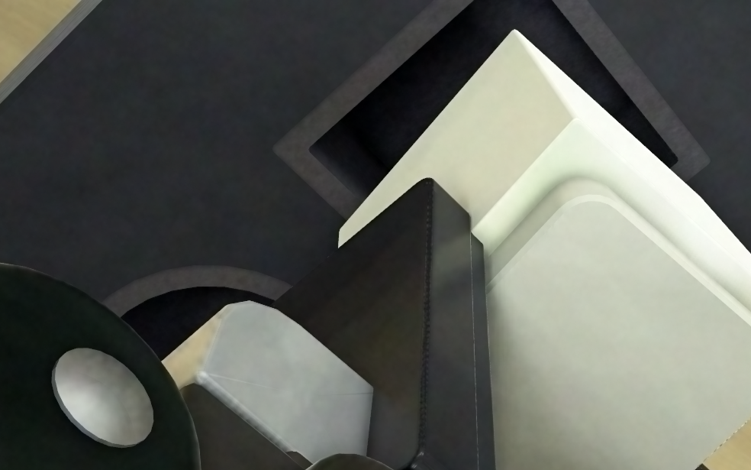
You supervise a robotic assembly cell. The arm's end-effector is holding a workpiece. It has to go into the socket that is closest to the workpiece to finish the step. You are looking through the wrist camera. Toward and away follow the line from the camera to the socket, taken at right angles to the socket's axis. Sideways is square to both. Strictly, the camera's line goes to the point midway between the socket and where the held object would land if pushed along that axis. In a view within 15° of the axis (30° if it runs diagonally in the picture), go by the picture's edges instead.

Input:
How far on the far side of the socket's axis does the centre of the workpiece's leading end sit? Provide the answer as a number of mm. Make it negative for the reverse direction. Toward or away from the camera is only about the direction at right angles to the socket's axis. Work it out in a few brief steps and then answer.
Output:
Leading end at x=521, y=214, socket at x=498, y=155
Gap along the axis ≈ 17.7 mm
Pushed straight in, it lands at x=498, y=158
Its miss has a component of 3.4 px farther from the camera
Scale that way ≈ 6.72 px/mm
Offset = 3.4 / 6.72 = 0.5 mm
=> 0.5

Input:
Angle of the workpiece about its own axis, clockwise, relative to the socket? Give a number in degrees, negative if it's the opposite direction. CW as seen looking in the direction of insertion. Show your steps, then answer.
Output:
Across its leading end, its midline runs from x=437, y=305 to x=612, y=116
Matched to the socket, that would run from x=424, y=295 to x=624, y=128
So it's rolled about 8° counterclockwise
=> -8

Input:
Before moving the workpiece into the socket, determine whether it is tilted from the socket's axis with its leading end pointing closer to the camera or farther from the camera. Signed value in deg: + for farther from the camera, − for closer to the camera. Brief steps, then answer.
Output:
If it were straight, the workpiece would be seen about 28° from end-on
It's seen about 22° from end-on
Its back end leans 28 - 22 = 6° closer to the camera, so its leading end points farther from the camera
=> 6

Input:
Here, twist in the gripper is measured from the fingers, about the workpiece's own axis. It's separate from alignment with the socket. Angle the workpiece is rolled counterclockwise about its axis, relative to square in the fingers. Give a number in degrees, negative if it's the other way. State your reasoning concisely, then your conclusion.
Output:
Across its leading end, its midline runs from x=437, y=305 to x=612, y=116
Square in the fingers, that would run from x=426, y=296 to x=622, y=127
So it's rolled about 7° counterclockwise
=> 7
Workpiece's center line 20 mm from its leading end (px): x=547, y=280
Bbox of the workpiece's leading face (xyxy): [337, 27, 702, 374]
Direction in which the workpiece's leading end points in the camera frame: [-0.09, -0.43, 0.90]
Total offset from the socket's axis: 0.5 mm
